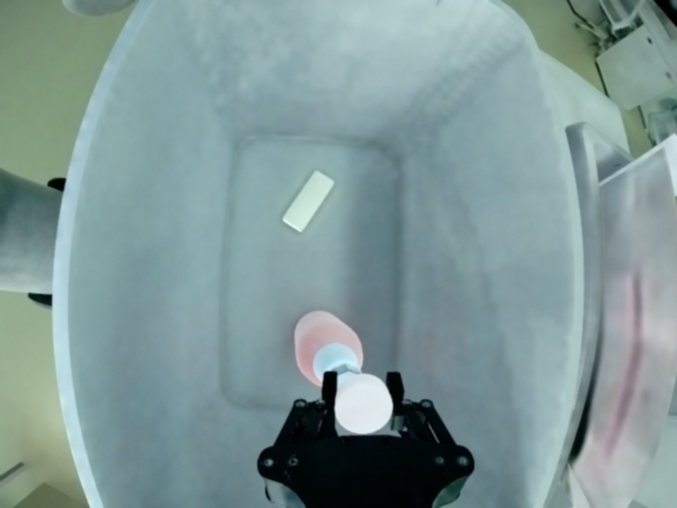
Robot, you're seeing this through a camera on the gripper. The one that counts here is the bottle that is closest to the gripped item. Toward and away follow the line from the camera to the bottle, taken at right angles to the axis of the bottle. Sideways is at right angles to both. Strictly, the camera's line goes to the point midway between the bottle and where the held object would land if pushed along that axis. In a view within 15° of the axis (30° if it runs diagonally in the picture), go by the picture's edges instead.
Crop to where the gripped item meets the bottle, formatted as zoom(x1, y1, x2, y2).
zoom(310, 350, 410, 450)
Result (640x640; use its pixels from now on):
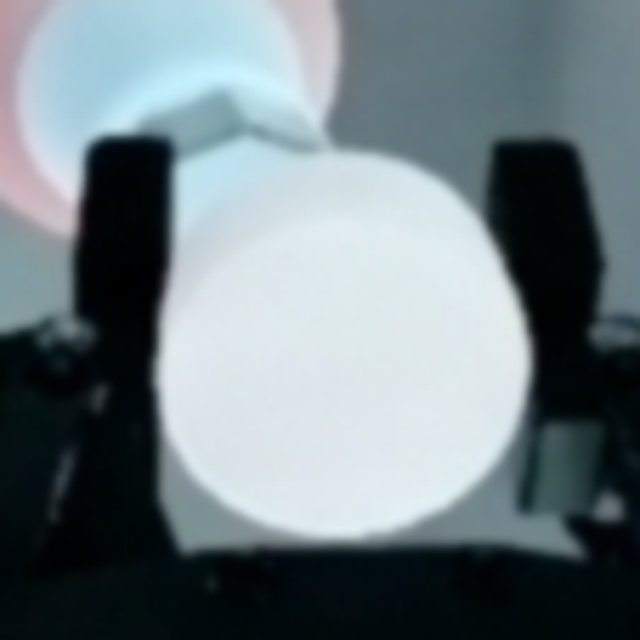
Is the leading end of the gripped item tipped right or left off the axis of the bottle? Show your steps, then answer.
Leading end at [334, 310]
10 mm back along its center line: [341, 352]
If it were straight, that would be at [362, 352]
The difference has a component of 18.1 px left
At about 12.16 px/mm, that's 18.1 / 12.16 = 1.5 mm
Its back end leans asin(1.5 / 10) = 9° that way, so its leading end points right
Final answer: Right
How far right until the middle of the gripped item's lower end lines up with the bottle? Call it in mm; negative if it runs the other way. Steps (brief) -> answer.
Leading end at [334, 310], bottle at [242, 240]
Gap along the axis ≈ 22.2 mm
Pushed straight on, it lands at [282, 230]
Its miss has a component of 39.2 px right
Scale that way ≈ 10.23 px/mm
Offset = 39.2 / 10.23 = 3.8 mm
Final answer: -3.8
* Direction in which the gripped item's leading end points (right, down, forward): [0.02, 0.11, 0.99]
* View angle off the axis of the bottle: 22°
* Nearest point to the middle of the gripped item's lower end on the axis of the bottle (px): [289, 321]
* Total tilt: 10°
